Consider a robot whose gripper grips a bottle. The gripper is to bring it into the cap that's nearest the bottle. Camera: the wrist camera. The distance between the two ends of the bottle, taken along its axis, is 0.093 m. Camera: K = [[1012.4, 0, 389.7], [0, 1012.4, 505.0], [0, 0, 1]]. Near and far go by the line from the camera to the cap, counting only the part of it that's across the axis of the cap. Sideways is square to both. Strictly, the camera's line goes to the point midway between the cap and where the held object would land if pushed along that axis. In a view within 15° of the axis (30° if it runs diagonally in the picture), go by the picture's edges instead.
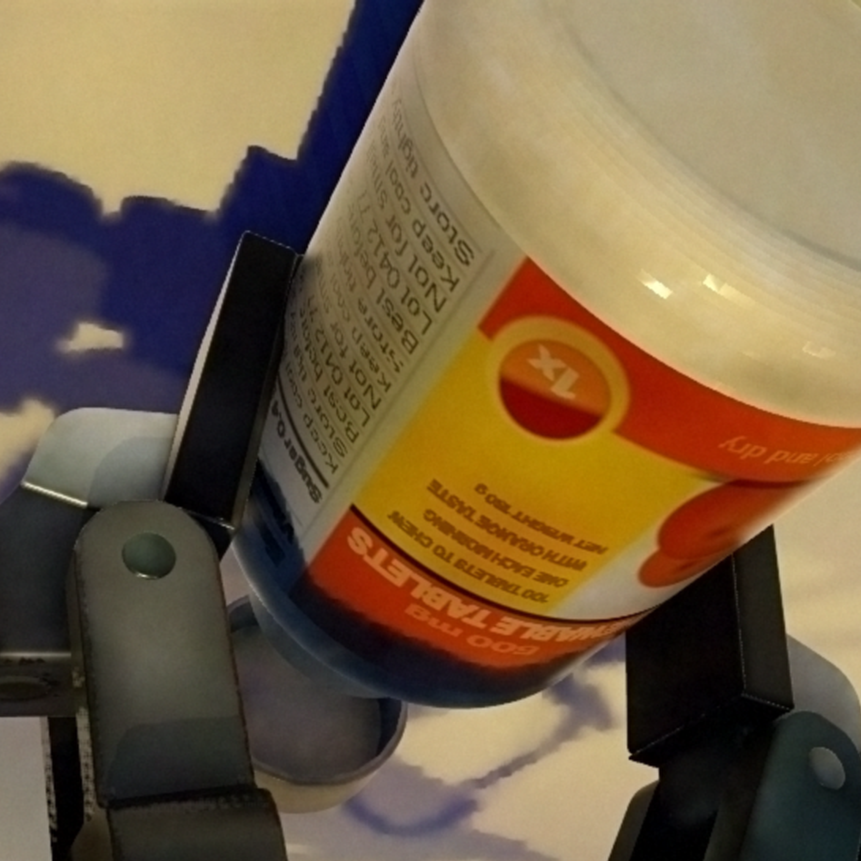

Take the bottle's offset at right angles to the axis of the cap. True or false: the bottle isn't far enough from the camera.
True

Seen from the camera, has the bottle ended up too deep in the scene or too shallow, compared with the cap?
Too shallow

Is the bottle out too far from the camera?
No

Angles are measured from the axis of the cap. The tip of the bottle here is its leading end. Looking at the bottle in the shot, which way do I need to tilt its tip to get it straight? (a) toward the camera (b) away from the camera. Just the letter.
a

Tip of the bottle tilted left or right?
Left
